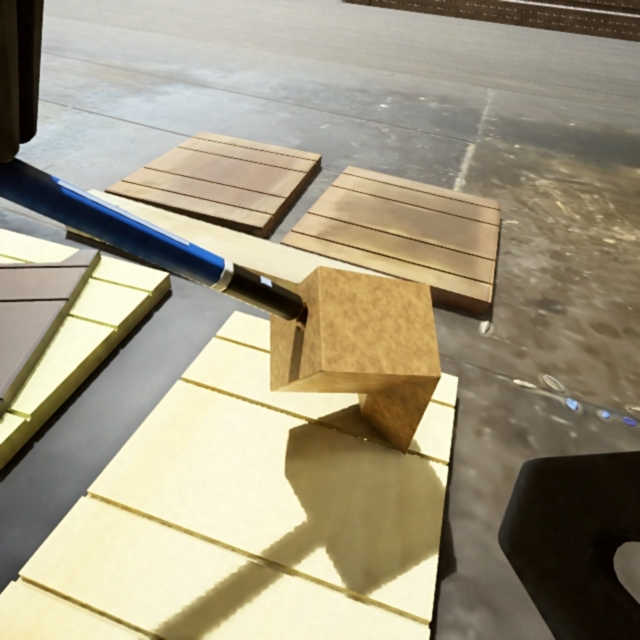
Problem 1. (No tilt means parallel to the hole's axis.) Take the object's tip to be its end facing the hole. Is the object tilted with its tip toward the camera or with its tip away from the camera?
It's tilted 8.2° with its tip away from the camera.
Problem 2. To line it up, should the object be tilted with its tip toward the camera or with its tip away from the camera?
Tilt it 8.2° with its tip toward the camera.
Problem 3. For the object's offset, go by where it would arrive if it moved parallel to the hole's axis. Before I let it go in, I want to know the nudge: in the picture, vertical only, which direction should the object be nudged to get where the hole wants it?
Down
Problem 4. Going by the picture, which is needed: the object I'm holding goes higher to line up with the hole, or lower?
lower
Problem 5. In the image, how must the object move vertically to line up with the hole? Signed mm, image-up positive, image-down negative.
-1.8 mm
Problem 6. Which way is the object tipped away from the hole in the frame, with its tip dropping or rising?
dropping
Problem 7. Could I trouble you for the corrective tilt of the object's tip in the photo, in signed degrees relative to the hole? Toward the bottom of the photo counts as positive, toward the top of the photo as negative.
-15.5°
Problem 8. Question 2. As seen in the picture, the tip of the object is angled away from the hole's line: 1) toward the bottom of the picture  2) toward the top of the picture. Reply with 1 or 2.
1
